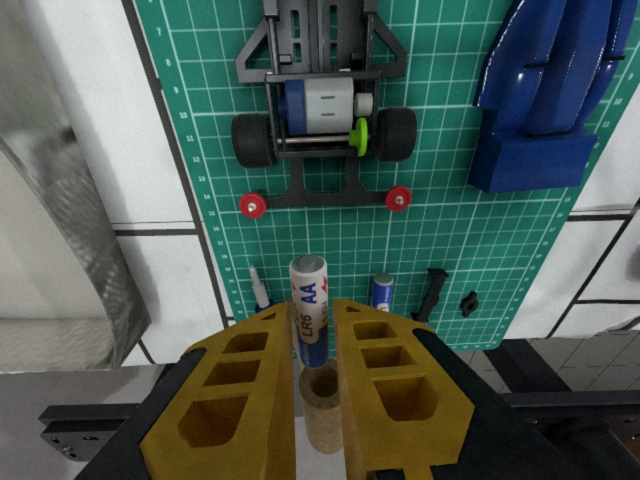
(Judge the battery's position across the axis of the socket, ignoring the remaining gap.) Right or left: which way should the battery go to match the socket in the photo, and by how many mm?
Right, 3.6 mm
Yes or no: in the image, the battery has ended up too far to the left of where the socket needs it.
Yes
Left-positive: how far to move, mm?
-3.6 mm
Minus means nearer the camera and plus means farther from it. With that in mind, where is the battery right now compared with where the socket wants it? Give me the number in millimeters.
-2.0 mm
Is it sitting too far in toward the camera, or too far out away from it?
Too far in toward the camera
